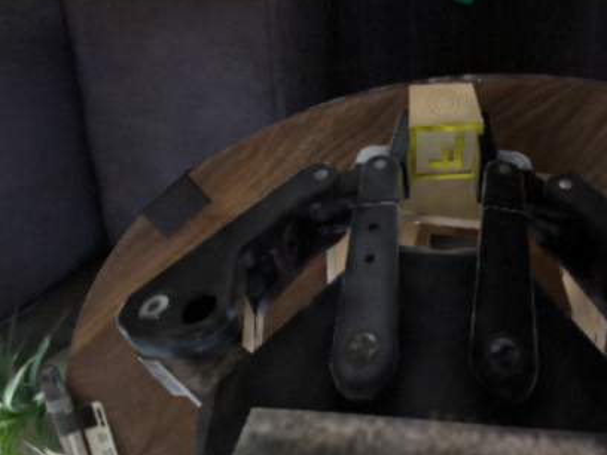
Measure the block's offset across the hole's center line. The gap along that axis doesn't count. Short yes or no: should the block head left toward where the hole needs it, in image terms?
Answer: No
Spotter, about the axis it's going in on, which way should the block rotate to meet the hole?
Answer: Clockwise
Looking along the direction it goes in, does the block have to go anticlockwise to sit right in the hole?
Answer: No
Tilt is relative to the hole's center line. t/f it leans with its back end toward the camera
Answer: true
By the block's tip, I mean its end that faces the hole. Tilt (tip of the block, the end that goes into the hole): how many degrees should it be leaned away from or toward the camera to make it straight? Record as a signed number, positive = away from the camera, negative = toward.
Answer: -23°
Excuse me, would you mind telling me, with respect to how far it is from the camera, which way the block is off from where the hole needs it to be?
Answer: Too near the camera
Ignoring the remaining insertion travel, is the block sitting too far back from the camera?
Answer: No.
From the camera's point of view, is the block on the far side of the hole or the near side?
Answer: The near side
